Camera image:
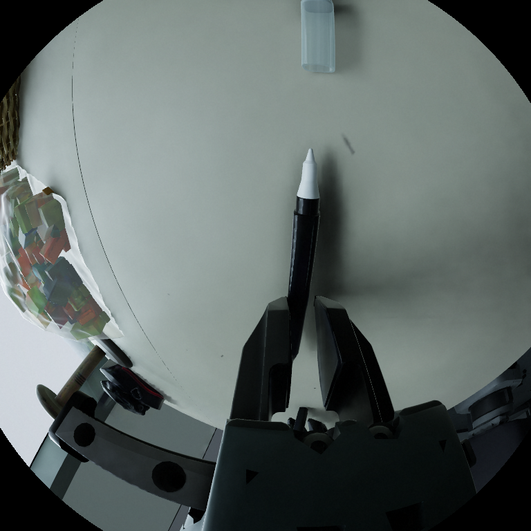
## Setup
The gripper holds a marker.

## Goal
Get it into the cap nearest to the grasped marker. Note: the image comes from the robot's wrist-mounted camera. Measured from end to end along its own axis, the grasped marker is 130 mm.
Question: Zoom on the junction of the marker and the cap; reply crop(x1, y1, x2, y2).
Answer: crop(240, 50, 440, 250)
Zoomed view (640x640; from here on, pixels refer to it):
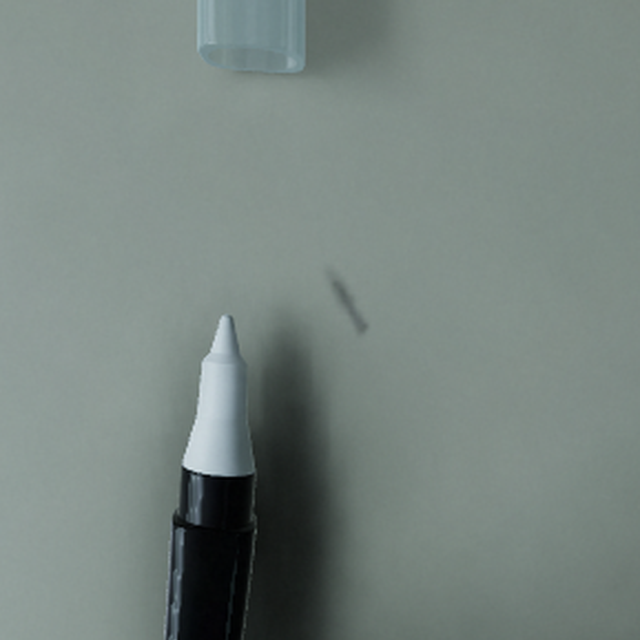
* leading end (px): (227, 313)
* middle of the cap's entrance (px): (252, 59)
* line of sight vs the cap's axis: 74 deg
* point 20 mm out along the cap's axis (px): (246, 236)

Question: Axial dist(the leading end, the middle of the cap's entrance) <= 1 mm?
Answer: no
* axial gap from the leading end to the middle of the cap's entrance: 28.7 mm
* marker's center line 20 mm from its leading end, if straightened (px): (214, 485)
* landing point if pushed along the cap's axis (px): (236, 57)

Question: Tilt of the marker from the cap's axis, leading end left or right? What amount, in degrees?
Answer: left, 1 deg

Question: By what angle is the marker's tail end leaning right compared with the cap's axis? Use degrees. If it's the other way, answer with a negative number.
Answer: +1

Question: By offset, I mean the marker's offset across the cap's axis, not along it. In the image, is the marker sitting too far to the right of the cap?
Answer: No

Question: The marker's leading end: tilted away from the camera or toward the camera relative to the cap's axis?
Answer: away
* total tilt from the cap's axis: 4 deg
